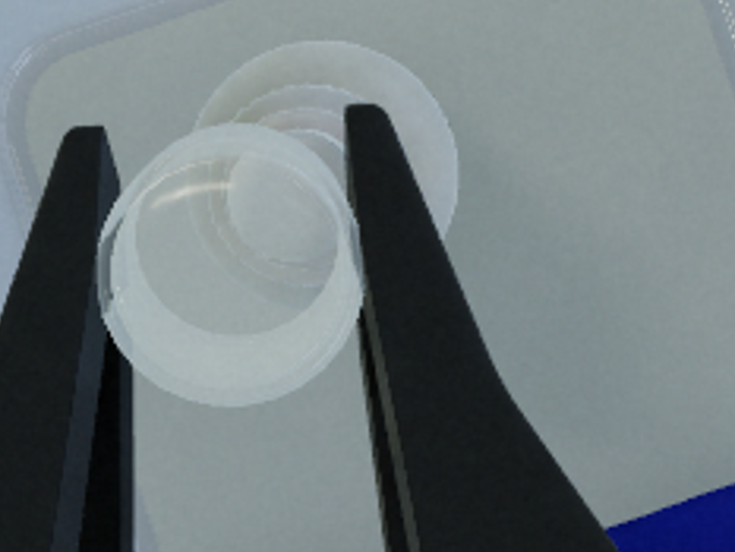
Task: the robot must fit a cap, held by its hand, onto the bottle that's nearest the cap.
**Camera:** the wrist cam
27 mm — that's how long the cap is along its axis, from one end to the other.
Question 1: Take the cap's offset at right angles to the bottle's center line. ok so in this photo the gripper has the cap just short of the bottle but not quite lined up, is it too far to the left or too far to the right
too far to the left
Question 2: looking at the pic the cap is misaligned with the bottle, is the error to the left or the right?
to the left
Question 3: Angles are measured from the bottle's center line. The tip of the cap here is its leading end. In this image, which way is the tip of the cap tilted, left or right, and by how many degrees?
Left, 5 degrees
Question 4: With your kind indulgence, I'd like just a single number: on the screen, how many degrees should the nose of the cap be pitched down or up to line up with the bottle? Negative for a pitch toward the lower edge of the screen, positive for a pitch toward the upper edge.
-3°
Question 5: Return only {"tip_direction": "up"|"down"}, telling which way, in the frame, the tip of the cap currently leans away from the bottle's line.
{"tip_direction": "up"}
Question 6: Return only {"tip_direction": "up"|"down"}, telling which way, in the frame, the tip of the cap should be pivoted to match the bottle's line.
{"tip_direction": "down"}
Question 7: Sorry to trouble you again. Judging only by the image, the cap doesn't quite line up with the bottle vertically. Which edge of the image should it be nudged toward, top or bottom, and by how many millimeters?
Top, 3.1 mm
